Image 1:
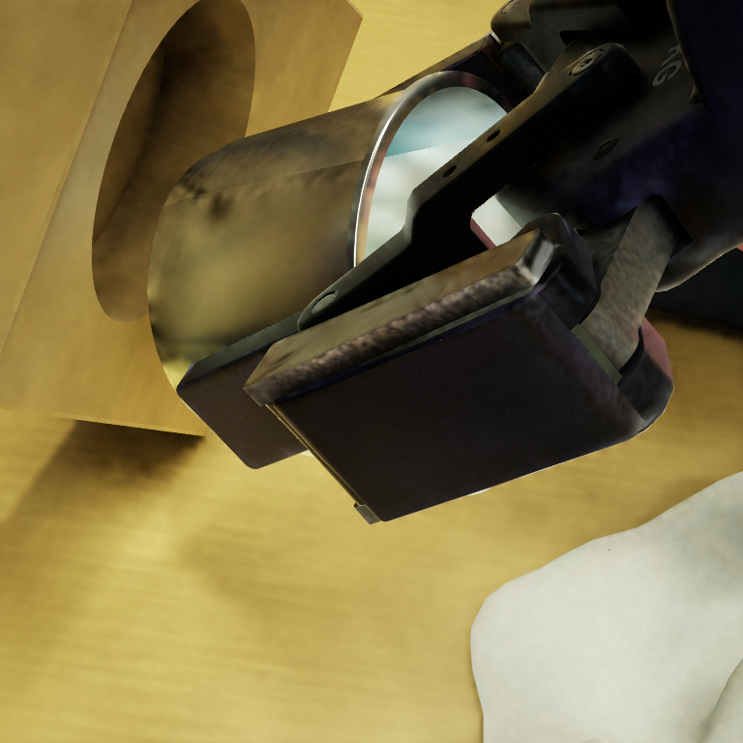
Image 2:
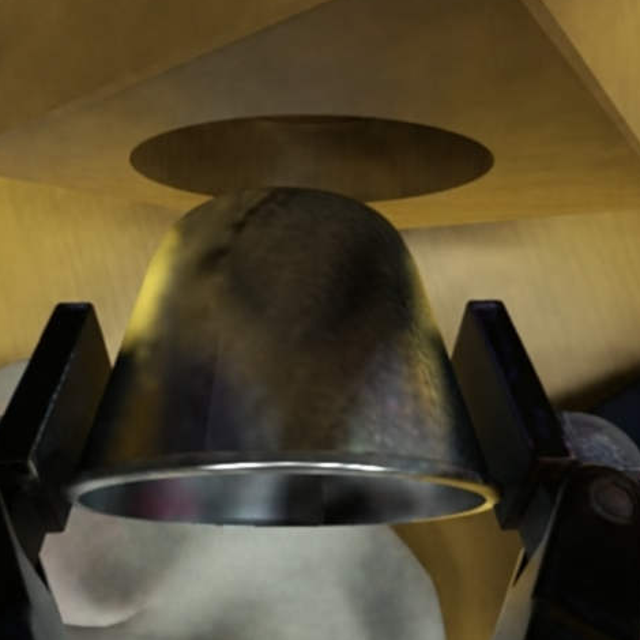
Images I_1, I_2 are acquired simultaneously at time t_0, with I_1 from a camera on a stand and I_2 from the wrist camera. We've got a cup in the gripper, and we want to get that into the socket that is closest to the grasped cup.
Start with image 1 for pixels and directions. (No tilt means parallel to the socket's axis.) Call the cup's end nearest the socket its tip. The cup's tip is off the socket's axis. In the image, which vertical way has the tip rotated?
Down
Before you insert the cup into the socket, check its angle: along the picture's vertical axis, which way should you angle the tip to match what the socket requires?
Up
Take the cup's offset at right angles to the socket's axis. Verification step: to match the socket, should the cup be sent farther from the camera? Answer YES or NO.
NO
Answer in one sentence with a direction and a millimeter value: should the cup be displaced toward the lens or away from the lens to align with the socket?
It should be displaced 15.6 mm toward the lens.
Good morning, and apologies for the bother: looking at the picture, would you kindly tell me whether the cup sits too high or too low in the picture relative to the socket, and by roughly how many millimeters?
Too low, by 21.1 mm
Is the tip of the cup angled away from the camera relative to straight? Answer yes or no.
yes
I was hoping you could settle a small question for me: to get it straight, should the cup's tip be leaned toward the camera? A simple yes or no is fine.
Yes
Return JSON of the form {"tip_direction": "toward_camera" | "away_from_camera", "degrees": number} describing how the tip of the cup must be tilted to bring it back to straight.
{"tip_direction": "toward_camera", "degrees": 20}
